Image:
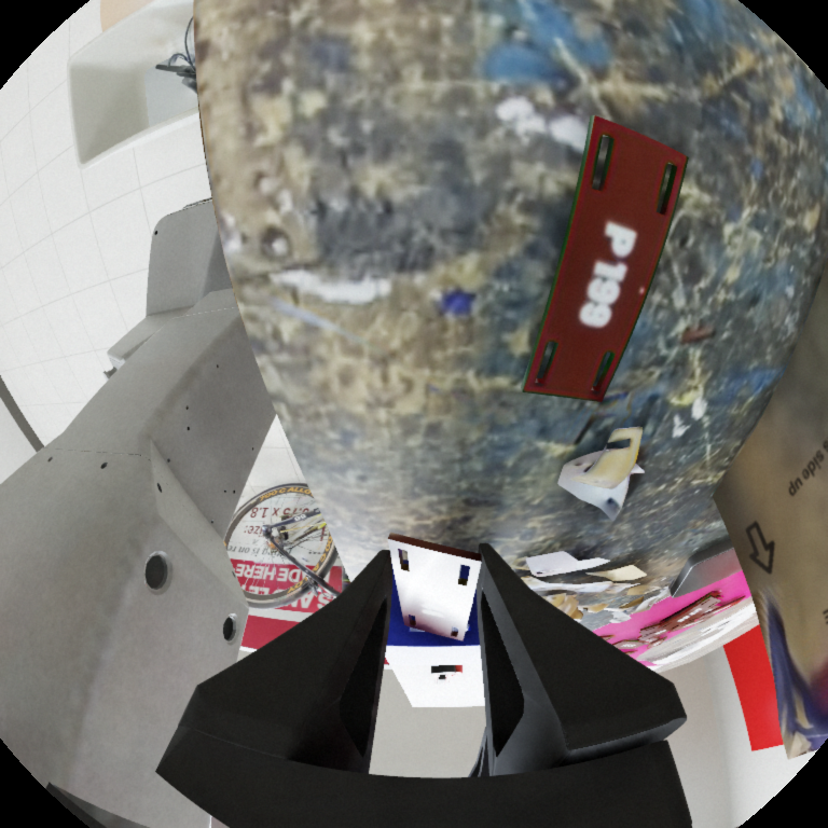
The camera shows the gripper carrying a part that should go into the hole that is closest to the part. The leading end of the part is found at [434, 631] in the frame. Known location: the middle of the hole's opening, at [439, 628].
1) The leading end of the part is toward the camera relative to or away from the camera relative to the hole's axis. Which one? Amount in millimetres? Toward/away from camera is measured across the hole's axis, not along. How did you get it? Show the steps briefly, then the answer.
Leading end at [434, 631], hole at [439, 628]
Gap along the axis ≈ 2.6 mm
Pushed straight in, it lands at [434, 632]
Its miss has a component of 4.6 px toward the camera
Scale that way ≈ 1.9 px/mm
Offset = 4.6 / 1.9 = 2.4 mm
Final answer: Toward, 2.4 mm
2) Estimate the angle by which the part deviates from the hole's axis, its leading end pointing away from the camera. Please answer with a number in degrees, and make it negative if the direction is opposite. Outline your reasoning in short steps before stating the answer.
Leading end at [434, 631]
50 mm back along its center line: [434, 589]
If it were straight, that would be at [436, 595]
The difference has a component of 5.7 px away from the camera
At about 2.52 px/mm, that's 5.7 / 2.52 = 2.3 mm
Its tail end leans asin(2.3 / 50) = 3° that way, so its leading end points toward the camera
Final answer: -3
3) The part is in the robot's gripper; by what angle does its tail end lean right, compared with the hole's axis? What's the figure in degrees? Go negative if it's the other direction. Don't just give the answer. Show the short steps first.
Leading end at [434, 631]
50 mm back along its center line: [434, 589]
If it were straight, that would be at [436, 595]
The difference has a component of 1.9 px left
At about 2.81 px/mm, that's 1.9 / 2.81 = 0.7 mm
Its tail end leans asin(0.7 / 50) = 1° that way, so its leading end points right
Final answer: -1
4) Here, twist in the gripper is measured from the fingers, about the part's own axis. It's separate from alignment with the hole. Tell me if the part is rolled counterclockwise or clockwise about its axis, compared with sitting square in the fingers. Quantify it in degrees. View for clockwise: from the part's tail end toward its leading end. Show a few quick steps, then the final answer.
Across its leading end, its midline runs from [405, 623] to [463, 638]
Square in the fingers, that would run from [404, 630] to [464, 630]
So it's rolled about 16° clockwise
Final answer: Clockwise, 16°
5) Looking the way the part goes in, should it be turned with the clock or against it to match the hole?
Against it
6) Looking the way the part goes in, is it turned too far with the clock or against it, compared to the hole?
With it
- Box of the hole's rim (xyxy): [409, 624, 470, 631]
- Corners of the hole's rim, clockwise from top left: [409, 625], [470, 624], [470, 630], [409, 631]
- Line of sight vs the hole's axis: 16°
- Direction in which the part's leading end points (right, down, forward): [0.04, 0.79, 0.61]
